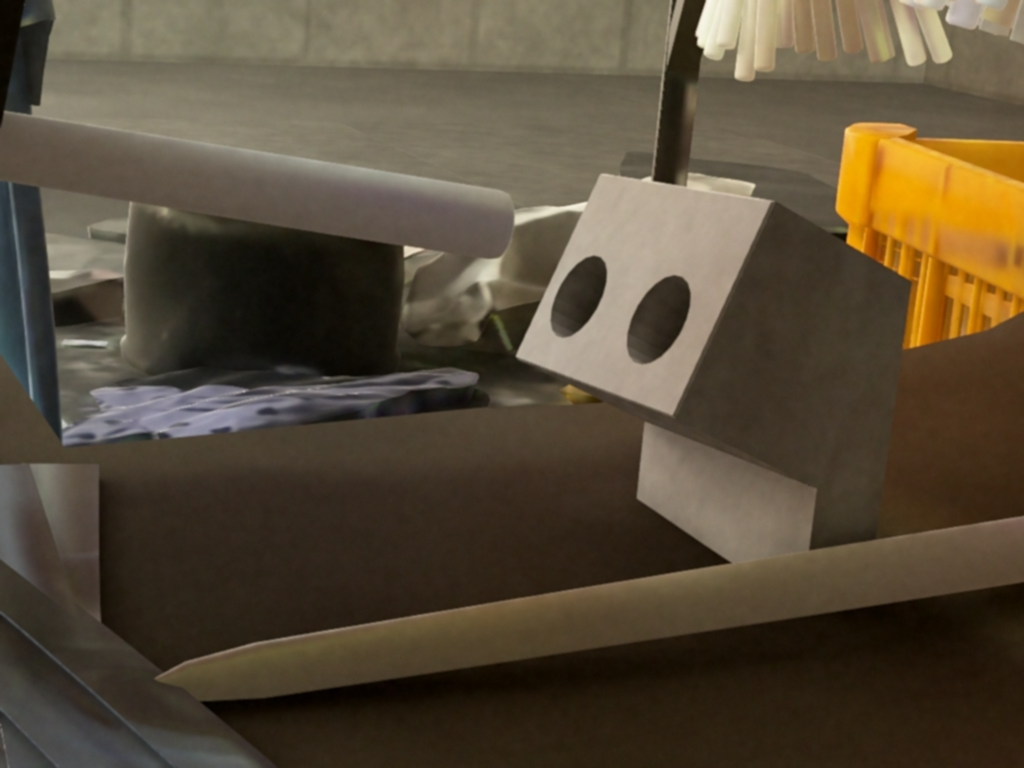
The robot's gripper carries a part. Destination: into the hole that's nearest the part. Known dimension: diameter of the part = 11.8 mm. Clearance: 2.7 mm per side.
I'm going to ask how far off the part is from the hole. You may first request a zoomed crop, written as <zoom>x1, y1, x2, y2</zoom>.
<zoom>240, 0, 870, 630</zoom>
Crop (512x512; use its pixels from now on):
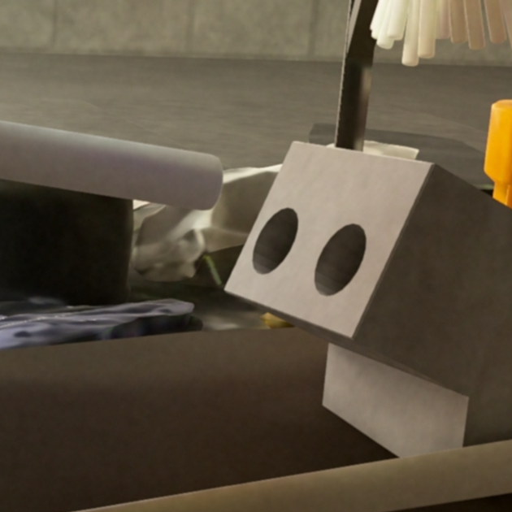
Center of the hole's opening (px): [339, 259]
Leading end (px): [216, 184]
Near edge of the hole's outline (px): [358, 269]
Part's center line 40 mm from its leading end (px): [26, 153]
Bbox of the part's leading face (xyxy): [208, 157, 225, 211]
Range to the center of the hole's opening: 32.7 cm
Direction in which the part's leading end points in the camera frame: [0.94, 0.13, 0.30]
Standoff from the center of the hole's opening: 34 mm
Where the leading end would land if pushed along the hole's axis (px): [341, 250]
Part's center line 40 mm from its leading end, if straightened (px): [53, 97]
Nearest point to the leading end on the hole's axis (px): [214, 194]

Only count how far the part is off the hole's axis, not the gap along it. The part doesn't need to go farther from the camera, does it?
No, it doesn't.

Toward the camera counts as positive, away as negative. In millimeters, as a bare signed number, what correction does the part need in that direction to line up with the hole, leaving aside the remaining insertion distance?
1

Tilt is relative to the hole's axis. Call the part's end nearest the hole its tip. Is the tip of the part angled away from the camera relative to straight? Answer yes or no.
no

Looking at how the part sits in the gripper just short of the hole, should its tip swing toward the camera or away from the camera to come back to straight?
Its tip should swing 8° away from the camera.

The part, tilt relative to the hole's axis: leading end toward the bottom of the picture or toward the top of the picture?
Up

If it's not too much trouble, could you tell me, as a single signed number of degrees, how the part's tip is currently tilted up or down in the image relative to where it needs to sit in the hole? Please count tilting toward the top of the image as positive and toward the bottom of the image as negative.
+18°
